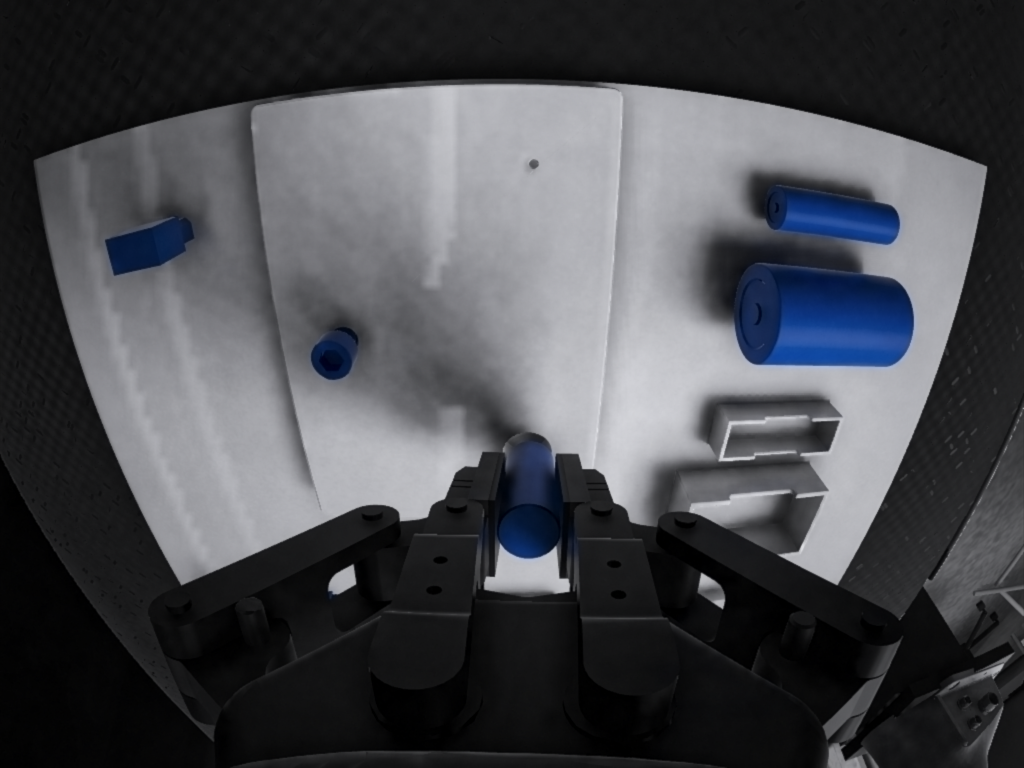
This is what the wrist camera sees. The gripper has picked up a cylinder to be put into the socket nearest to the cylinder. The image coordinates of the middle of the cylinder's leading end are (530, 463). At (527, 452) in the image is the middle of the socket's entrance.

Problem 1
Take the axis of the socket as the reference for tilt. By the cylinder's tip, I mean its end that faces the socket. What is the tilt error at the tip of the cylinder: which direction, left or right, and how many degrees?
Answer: Right, 2°
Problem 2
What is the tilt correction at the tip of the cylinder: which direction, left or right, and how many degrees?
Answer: Left, 2°
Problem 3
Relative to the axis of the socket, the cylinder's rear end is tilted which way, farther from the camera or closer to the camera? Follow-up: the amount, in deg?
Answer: 17° closer
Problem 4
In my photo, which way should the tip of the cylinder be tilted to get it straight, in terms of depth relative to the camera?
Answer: Toward the camera
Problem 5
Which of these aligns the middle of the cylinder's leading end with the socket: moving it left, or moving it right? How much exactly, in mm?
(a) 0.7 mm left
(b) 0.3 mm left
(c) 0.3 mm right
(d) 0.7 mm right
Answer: a
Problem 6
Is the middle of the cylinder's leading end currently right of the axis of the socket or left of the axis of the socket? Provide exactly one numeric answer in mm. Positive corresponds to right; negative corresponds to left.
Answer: 0.7
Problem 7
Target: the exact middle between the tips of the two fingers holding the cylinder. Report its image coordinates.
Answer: (529, 491)
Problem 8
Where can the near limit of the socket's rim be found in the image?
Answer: (525, 432)
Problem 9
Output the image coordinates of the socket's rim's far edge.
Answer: (528, 471)
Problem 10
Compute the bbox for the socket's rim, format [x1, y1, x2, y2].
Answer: [503, 432, 551, 471]
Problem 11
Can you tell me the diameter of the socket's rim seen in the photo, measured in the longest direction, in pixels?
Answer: 48
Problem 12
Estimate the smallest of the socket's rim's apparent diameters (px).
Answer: 38
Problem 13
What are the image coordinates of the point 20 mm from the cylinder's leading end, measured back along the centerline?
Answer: (529, 486)
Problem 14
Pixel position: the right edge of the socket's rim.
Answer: (551, 450)
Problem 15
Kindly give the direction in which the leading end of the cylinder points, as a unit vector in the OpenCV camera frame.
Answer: [0.04, -0.22, 0.98]
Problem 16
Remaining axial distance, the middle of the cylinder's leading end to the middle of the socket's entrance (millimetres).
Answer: 6.2 mm
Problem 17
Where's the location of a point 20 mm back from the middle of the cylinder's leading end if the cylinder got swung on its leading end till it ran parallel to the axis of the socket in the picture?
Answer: (533, 502)
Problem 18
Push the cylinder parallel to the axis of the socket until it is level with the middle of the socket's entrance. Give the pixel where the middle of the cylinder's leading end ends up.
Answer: (529, 452)
